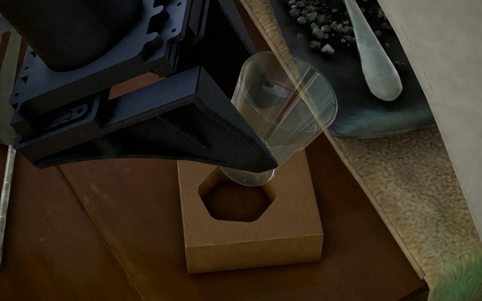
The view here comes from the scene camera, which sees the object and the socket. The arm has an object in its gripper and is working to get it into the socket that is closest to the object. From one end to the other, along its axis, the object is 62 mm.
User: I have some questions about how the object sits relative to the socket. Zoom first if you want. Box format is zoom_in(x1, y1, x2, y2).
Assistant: zoom_in(130, 0, 380, 250)
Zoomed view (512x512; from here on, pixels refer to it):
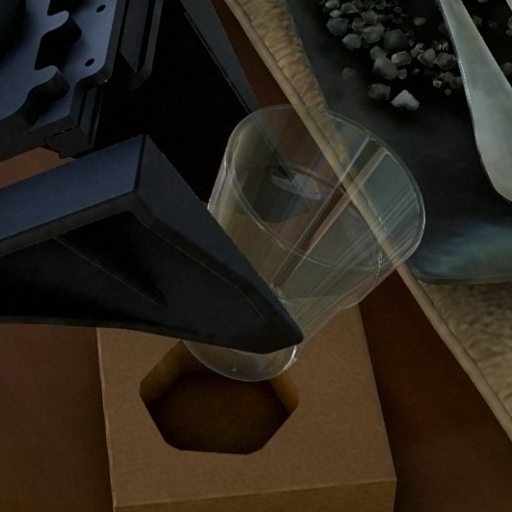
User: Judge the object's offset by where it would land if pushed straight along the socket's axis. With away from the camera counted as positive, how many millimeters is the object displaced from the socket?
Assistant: -3.8 mm
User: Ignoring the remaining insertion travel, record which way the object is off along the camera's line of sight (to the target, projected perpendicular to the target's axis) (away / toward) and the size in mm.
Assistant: Toward, 3.8 mm
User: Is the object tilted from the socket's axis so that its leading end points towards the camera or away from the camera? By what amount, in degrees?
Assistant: 1° away
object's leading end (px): [234, 329]
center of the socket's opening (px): [219, 393]
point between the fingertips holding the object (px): [287, 281]
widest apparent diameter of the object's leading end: 131 px
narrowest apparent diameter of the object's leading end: 94 px
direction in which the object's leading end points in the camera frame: [-0.37, 0.59, 0.72]
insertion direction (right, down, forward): [0.00, 0.65, 0.76]
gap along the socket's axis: 32.8 mm
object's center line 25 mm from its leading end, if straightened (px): [235, 268]
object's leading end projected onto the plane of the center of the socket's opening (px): [233, 404]
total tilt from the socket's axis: 22°
